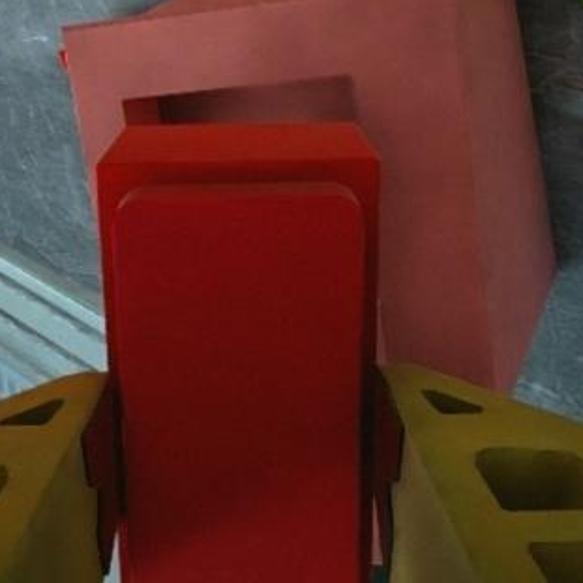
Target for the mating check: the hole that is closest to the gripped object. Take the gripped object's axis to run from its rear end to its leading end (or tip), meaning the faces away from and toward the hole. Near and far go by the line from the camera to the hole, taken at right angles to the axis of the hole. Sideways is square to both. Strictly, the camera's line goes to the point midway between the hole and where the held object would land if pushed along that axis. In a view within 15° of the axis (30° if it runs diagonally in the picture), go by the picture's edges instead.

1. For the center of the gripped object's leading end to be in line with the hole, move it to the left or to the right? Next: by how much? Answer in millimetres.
Left, 0.2 mm
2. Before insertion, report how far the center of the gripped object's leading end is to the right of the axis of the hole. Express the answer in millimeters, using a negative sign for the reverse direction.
0.2
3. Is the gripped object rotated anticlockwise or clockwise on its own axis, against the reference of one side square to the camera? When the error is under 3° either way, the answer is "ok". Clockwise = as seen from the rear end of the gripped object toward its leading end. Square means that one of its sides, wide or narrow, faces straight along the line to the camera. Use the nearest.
ok
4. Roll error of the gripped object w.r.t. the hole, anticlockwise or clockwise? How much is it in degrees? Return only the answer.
Clockwise, 8°
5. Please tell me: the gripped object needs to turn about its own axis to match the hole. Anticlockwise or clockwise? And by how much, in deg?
Anticlockwise, 8°
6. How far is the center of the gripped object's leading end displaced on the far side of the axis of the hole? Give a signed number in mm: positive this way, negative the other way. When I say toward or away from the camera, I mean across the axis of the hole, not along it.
0.4
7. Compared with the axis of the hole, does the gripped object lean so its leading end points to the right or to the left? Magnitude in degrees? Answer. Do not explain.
Left, 13°
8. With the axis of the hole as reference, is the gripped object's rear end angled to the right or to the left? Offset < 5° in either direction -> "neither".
Right
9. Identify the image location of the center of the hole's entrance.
(263, 297)
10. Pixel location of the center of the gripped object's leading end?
(244, 338)
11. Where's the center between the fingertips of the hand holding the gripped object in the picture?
(244, 378)
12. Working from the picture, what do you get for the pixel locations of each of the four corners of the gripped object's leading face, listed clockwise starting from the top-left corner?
(123, 125), (355, 121), (350, 525), (144, 533)
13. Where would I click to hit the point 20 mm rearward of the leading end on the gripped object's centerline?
(243, 426)
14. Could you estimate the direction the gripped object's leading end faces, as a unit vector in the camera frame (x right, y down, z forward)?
[-0.04, -0.19, 0.98]
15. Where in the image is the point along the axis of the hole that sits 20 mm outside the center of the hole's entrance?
(230, 362)
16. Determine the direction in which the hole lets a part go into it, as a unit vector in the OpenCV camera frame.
[0.20, -0.17, 0.96]
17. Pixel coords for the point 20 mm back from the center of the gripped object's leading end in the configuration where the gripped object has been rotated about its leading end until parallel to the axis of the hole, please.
(202, 422)
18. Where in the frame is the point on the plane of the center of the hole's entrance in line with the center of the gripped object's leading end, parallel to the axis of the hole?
(263, 299)
